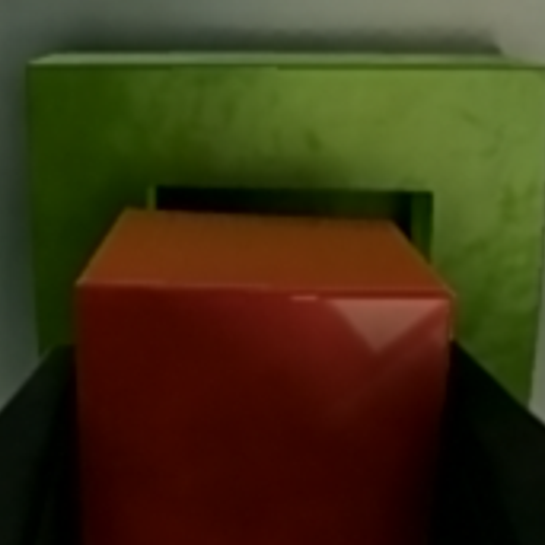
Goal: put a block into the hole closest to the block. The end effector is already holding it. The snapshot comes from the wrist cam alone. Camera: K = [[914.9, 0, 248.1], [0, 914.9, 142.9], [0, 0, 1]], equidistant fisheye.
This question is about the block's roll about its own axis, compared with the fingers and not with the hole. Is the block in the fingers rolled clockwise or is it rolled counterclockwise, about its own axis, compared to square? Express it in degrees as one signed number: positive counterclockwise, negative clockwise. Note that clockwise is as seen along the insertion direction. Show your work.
Across its leading end, its midline runs from (122, 339) to (386, 345)
Square in the fingers, that would run from (122, 345) to (386, 339)
So it's rolled about 3° clockwise
=> -3

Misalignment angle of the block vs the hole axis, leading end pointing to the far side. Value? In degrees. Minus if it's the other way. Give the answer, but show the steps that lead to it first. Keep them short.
Leading end at (254, 343)
30 mm back along its center line: (259, 423)
If it were straight, that would be at (262, 434)
The difference has a component of 10.6 px to the near side
At about 7.31 px/mm, that's 10.6 / 7.31 = 1.5 mm
Its rear end leans asin(1.5 / 30) = 3° that way, so its leading end points to the far side
=> 3

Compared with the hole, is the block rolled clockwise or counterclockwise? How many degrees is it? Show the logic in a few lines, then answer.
Across its leading end, its midline runs from (122, 339) to (386, 345)
Matched to the hole, that would run from (122, 342) to (386, 342)
So it's rolled about 2° clockwise
=> clockwise, 2°
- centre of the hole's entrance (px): (289, 324)
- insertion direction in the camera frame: [-0.02, -0.16, 0.99]
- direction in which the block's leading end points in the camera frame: [-0.01, -0.11, 0.99]
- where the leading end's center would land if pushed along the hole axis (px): (253, 323)
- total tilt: 3°
